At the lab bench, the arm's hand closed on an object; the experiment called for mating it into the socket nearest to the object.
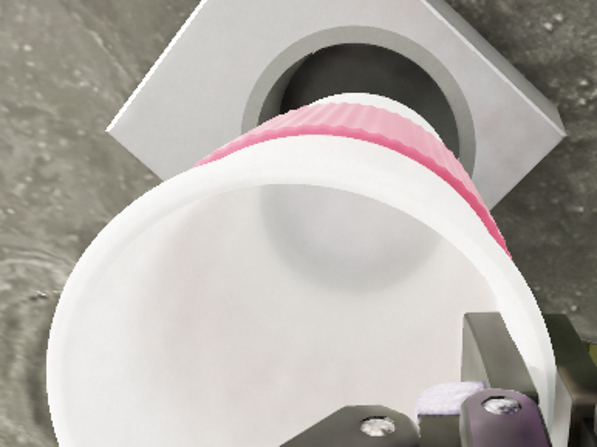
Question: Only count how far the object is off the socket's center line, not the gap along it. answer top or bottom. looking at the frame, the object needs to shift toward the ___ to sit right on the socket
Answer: top
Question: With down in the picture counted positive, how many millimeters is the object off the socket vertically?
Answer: 12.4 mm
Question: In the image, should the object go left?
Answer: Yes
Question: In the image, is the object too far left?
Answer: No
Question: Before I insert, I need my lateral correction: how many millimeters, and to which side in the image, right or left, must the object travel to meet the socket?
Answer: 2.4 mm, left
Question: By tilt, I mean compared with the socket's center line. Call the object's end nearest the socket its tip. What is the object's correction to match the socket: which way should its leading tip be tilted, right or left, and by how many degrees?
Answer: Right, 5 degrees
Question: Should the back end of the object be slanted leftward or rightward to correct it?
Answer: It should be slanted leftward.
